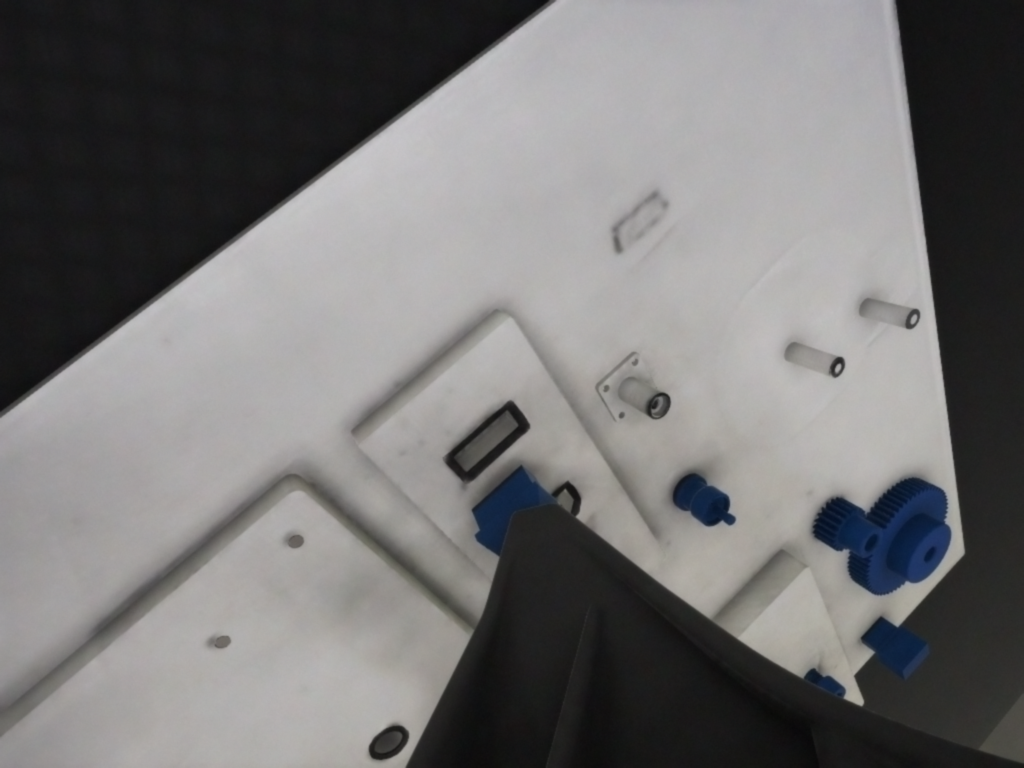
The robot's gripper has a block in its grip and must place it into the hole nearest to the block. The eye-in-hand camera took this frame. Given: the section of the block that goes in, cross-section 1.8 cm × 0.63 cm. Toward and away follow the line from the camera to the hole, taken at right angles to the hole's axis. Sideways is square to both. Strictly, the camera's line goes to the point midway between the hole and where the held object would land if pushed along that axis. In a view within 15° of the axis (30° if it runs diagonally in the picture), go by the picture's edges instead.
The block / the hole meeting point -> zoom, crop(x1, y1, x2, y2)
crop(360, 340, 610, 590)
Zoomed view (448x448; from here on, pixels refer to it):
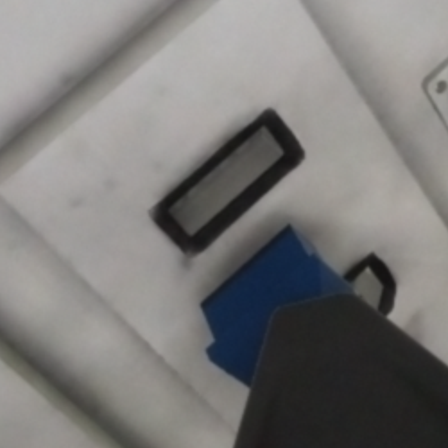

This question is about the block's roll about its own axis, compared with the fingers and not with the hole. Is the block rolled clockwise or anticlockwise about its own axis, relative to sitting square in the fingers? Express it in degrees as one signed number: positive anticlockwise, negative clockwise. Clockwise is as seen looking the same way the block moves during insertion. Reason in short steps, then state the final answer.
Across its leading end, its midline runs from (212, 314) to (301, 234)
Square in the fingers, that would run from (207, 309) to (306, 239)
So it's rolled about 8° anticlockwise
=> +8

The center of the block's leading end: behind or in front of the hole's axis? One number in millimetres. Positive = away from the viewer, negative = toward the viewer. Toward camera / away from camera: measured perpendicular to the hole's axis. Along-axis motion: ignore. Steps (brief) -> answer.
Leading end at (257, 274), hole at (228, 182)
Gap along the axis ≈ 7.5 mm
Pushed straight in, it lands at (235, 251)
Its miss has a component of 53.7 px away from the viewer
Scale that way ≈ 5.2 px/mm
Offset = 53.7 / 5.2 = 10.3 mm
=> +10.3

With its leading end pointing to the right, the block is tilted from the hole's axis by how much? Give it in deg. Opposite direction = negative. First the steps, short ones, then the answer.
Leading end at (257, 274)
10 mm back along its center line: (278, 316)
If it were straight, that would be at (289, 309)
The difference has a component of 13.0 px to the left
At about 7.18 px/mm, that's 13.0 / 7.18 = 1.8 mm
Its tail end leans asin(1.8 / 10) = 10° that way, so its leading end points to the right
=> +10

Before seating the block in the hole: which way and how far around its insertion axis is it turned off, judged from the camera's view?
counterclockwise 9°

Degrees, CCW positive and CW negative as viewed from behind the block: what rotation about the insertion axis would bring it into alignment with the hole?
-9°

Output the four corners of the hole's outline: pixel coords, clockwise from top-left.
(166, 210), (264, 124), (287, 155), (192, 240)

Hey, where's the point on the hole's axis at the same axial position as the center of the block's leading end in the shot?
(250, 203)

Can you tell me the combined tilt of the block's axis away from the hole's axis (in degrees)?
11°
